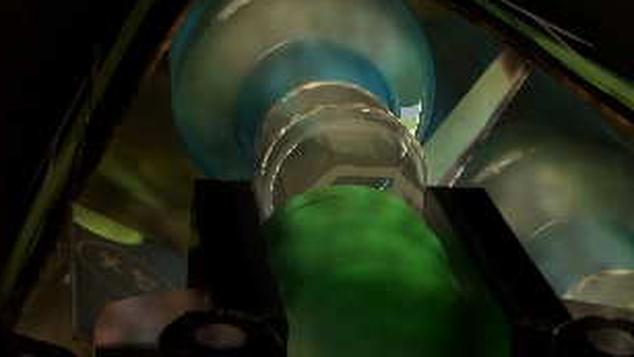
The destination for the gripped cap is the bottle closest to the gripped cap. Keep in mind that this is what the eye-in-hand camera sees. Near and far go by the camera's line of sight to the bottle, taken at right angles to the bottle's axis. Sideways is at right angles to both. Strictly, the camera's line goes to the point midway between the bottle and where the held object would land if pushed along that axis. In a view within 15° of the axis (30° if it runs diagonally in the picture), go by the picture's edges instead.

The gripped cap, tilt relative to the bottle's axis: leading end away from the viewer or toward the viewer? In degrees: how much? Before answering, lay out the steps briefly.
If it were straight, the gripped cap would be seen about 26° from end-on
It's seen about 31° from end-on
Its rear end leans 31 - 26 = 5° away from the viewer, so its leading end points toward the viewer
So: Toward, 5°

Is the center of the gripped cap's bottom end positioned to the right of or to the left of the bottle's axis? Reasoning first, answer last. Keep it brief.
Leading end at [340, 274], bottle at [360, 235]
Gap along the axis ≈ 9.7 mm
Pushed straight on, it lands at [329, 243]
Its miss has a component of 31.9 px to the left
Scale that way ≈ 7.54 px/mm
Offset = 31.9 / 7.54 = 4.2 mm
So: Left

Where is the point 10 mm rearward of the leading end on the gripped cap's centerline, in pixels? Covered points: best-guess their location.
[354, 316]

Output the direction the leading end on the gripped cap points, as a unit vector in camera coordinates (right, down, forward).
[-0.04, -0.29, 0.96]

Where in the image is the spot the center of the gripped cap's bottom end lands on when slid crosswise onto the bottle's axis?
[372, 266]
